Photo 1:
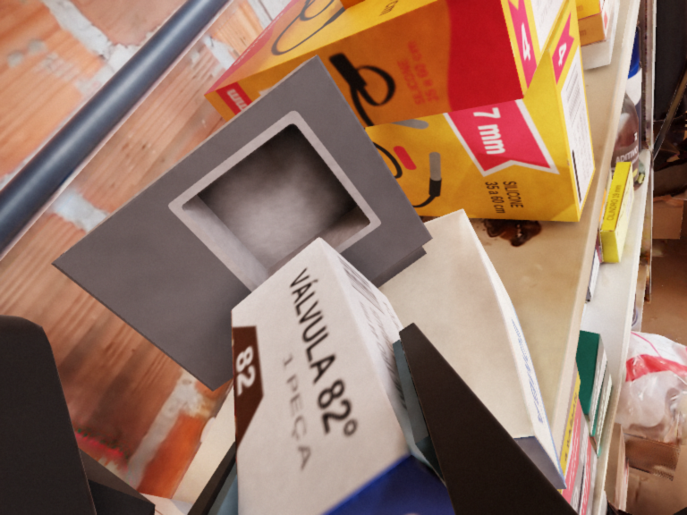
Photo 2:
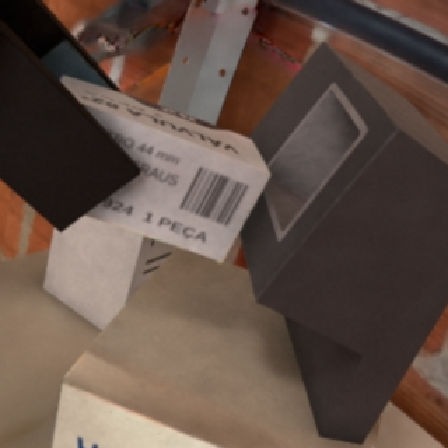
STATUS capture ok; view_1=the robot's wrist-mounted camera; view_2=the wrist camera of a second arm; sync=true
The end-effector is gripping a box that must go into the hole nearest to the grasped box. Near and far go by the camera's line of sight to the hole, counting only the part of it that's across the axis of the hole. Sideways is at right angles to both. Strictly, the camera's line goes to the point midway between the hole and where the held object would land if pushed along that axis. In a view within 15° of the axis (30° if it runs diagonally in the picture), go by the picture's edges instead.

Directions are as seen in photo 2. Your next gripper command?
Tilt the box's tail end 5° toward the top of the picture, pivoting on its leading end. Twist it 5° clockwise, as seen from its tail end. Move the box 23.5 mm toward the top of the picture and 16.7 mm to the near side. Then guide it straight in.

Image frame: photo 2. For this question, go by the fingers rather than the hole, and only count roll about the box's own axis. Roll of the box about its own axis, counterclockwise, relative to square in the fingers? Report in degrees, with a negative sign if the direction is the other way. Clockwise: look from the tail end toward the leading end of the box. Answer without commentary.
5
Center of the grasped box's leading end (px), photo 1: (312,303)
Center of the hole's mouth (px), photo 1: (281,215)
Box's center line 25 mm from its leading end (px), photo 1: (328,357)
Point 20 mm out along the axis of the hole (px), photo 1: (283,239)
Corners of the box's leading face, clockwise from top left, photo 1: (230,309), (322,231), (387,297), (304,363)
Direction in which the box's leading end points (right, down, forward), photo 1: [-0.23, -0.47, 0.85]
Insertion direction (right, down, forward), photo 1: [-0.18, -0.41, 0.90]
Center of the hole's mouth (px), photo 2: (307,156)
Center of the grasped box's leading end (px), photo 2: (237,199)
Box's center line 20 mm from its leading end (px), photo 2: (183,177)
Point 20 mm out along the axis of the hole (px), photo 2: (254,125)
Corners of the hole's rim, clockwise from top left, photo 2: (331,89), (363,134), (282,232), (262,175)
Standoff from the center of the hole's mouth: 6.5 mm
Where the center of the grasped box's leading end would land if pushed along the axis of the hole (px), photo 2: (253,207)
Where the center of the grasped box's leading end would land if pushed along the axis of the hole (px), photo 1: (310,293)
